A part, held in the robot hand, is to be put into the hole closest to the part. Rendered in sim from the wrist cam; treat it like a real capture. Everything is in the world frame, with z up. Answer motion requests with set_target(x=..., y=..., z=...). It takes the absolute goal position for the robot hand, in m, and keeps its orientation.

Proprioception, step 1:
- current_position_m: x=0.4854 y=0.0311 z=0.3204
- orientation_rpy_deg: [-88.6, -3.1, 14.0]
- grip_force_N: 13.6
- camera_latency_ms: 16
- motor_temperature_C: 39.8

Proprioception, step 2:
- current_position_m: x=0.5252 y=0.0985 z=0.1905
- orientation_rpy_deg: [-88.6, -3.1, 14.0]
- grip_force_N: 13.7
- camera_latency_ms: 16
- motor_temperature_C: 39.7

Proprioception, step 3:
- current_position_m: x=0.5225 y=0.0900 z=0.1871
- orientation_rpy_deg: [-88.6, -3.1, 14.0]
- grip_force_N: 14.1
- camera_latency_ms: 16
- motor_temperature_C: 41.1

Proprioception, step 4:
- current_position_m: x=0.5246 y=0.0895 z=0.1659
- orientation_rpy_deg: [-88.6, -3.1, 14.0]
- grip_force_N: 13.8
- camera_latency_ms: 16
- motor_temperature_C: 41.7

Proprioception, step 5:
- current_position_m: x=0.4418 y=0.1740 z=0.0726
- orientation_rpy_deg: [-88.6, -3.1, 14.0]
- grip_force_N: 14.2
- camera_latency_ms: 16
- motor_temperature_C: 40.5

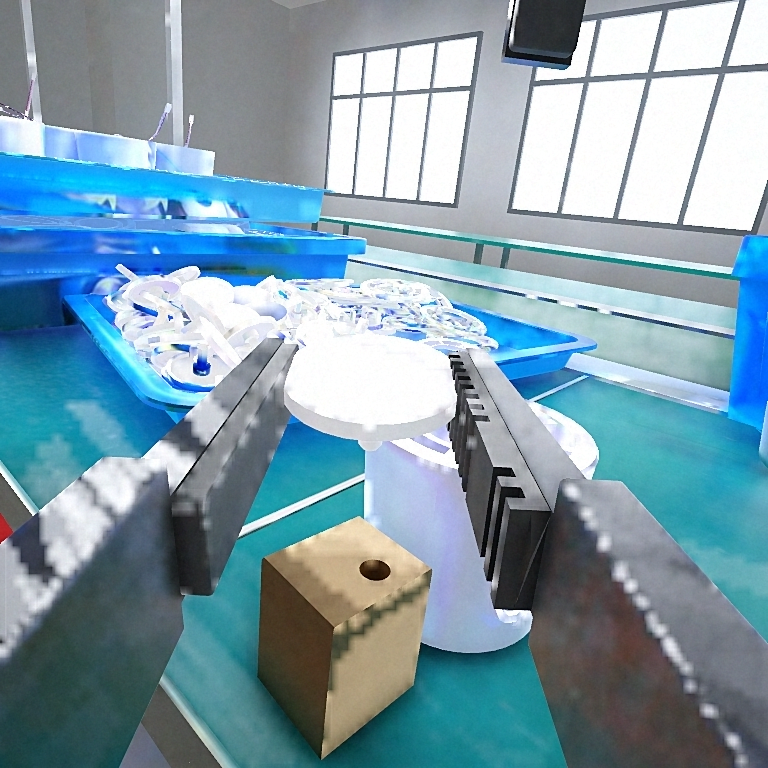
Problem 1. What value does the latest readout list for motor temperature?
40.5 C
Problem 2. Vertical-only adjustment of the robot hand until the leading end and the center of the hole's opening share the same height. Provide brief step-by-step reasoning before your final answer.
Now at x=0.4418 y=0.1740 z=0.0726
Move by x=0.0000 y=0.0000 z=-0.0272
x: 0.4418 + 0.0000 = 0.4418
y: 0.1740 + 0.0000 = 0.1740
z: 0.0726 - 0.0272 = 0.0454
Answer: set_target(x=0.4418, y=0.1740, z=0.0454)
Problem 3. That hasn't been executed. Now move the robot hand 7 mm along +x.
set_target(x=0.4488, y=0.1740, z=0.0726)
